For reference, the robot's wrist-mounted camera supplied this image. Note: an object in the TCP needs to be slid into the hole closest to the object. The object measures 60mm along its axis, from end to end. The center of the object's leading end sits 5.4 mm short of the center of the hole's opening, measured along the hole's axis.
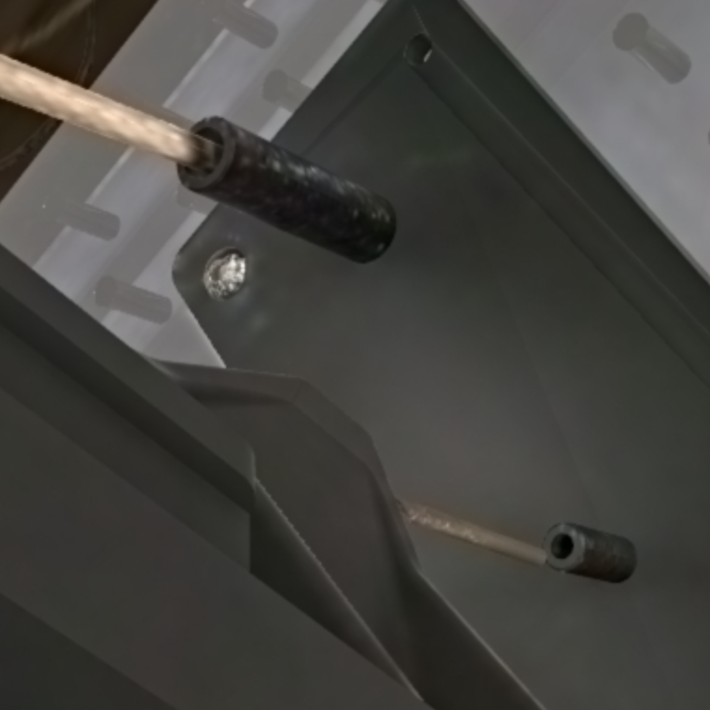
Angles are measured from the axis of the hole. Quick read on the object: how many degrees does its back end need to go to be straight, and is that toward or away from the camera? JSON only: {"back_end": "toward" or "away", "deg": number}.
{"back_end": "away", "deg": 2}
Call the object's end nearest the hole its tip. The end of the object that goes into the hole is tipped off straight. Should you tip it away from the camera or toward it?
toward
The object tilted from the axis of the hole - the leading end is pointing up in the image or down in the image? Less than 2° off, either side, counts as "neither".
Down
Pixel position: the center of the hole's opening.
[562, 546]
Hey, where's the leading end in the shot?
[539, 557]
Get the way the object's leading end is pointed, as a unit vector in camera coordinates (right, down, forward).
[0.52, 0.24, 0.82]
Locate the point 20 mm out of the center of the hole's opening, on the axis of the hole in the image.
[476, 525]
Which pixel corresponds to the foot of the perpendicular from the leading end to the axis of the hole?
[540, 541]
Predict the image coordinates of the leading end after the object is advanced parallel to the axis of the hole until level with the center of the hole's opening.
[561, 562]
